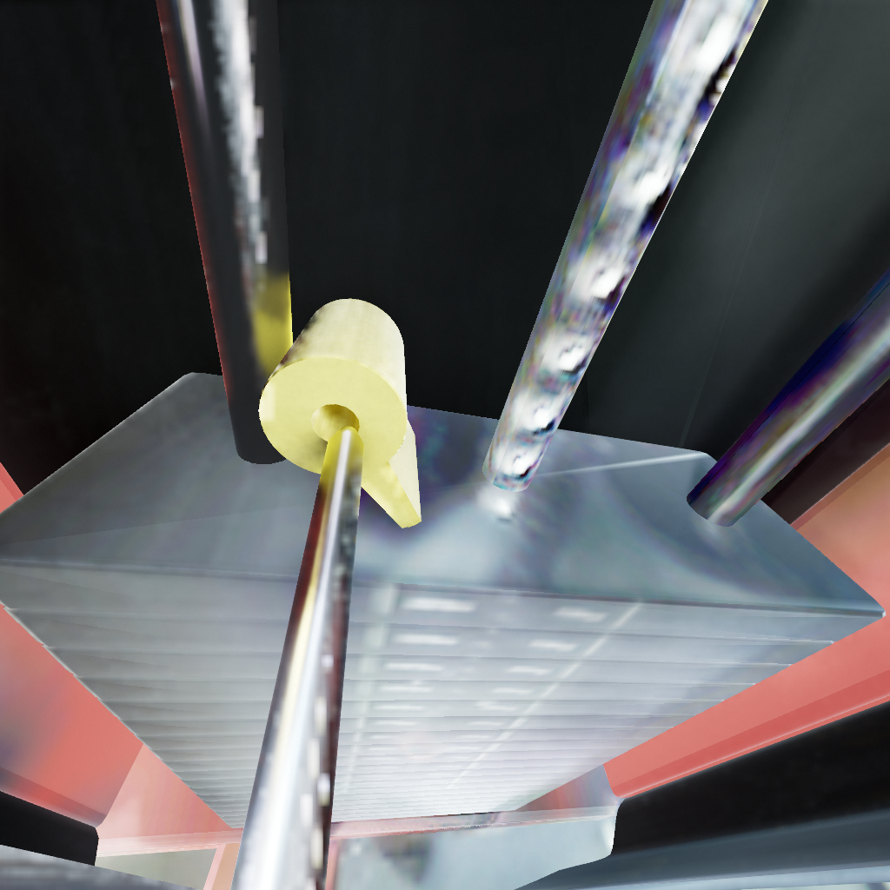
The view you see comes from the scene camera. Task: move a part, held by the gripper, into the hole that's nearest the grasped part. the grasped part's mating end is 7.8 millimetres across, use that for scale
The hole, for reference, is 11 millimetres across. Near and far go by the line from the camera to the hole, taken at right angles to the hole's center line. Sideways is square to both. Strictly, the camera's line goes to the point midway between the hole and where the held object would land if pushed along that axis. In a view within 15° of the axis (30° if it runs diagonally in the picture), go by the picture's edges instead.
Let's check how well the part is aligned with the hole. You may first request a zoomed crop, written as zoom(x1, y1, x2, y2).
zoom(250, 350, 410, 510)
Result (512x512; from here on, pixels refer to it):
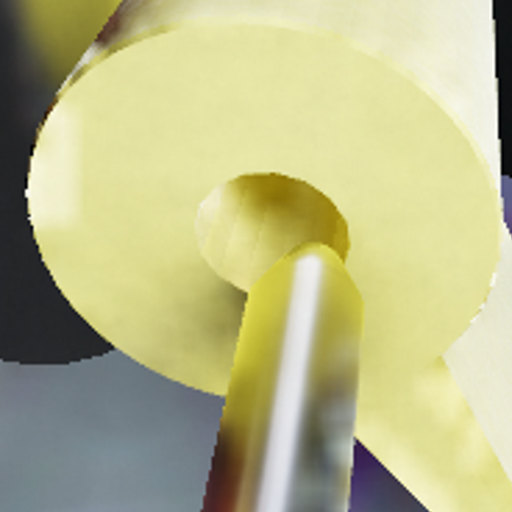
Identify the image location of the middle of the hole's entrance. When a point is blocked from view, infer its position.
(273, 237)
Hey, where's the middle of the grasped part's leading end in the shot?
(313, 263)
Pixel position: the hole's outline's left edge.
(194, 219)
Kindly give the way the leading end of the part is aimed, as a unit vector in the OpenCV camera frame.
[-0.12, -0.65, 0.75]
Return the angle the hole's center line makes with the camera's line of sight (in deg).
35°
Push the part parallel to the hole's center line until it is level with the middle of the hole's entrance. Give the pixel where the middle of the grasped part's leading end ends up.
(317, 241)
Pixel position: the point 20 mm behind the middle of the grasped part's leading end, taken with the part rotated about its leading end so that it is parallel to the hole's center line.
(273, 458)
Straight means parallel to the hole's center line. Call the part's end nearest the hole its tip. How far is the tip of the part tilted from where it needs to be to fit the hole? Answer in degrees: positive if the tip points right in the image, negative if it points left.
-2°
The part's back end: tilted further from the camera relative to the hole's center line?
yes
